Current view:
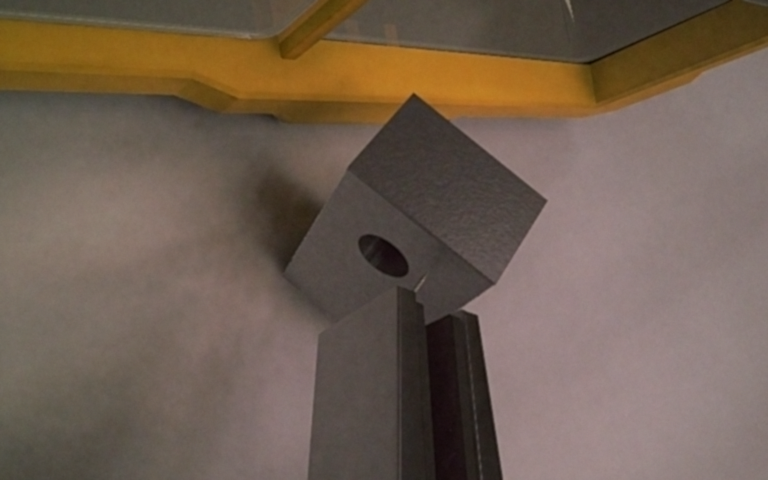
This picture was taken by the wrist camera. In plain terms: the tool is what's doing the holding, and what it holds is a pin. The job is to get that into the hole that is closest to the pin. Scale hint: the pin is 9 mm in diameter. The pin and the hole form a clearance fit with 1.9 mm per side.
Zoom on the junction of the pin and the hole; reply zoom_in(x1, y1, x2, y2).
zoom_in(280, 100, 570, 390)
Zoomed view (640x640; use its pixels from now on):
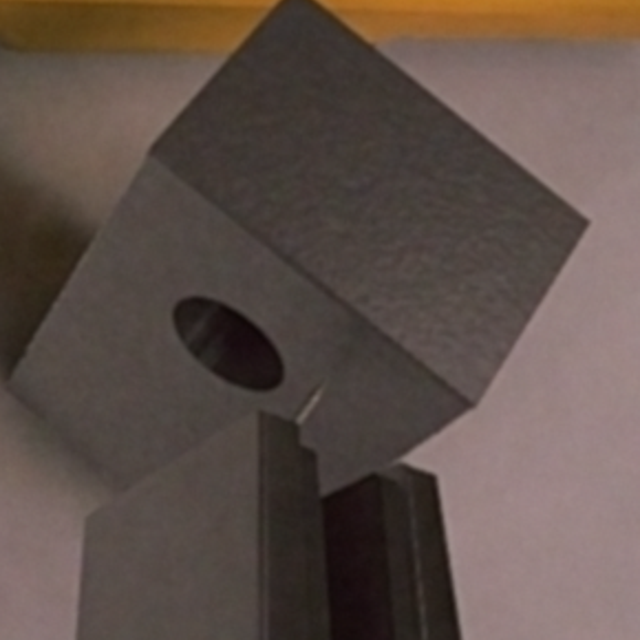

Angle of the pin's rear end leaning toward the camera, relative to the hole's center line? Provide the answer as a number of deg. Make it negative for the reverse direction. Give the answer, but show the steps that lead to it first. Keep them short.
If it were straight, the pin would be seen about 59° from end-on
It's seen about 63° from end-on
Its rear end leans 63 - 59 = 4° away from the camera, so its leading end points toward the camera
Final answer: -4

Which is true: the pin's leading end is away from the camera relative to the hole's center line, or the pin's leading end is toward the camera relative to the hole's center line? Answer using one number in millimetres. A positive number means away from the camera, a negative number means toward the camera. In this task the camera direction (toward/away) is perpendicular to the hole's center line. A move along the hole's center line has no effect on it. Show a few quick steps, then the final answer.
Leading end at [328, 377], hole at [227, 345]
Gap along the axis ≈ 0.4 mm
Pushed straight in, it lands at [330, 374]
Its miss has a component of 36.9 px toward the camera
Scale that way ≈ 5.44 px/mm
Offset = 36.9 / 5.44 = 6.8 mm
Final answer: -6.8

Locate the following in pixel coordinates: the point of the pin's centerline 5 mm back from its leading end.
[299, 417]

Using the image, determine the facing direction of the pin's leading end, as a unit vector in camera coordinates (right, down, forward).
[0.55, -0.70, 0.45]

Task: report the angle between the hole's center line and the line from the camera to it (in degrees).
60°

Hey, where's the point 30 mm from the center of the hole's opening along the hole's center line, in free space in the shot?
[43, 587]

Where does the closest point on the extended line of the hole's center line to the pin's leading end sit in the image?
[225, 348]
